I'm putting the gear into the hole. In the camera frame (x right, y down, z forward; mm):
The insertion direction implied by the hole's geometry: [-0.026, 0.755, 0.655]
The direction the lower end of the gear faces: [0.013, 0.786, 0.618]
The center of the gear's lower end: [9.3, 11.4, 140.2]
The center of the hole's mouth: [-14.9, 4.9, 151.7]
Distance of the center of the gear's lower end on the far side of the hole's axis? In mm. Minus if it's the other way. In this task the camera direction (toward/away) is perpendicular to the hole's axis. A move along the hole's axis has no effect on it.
-13
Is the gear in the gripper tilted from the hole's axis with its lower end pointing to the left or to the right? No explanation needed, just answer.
right
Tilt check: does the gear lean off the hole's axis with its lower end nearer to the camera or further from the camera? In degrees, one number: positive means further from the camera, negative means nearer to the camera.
-2.8
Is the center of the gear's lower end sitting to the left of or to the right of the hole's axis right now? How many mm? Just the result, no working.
right, 24 mm
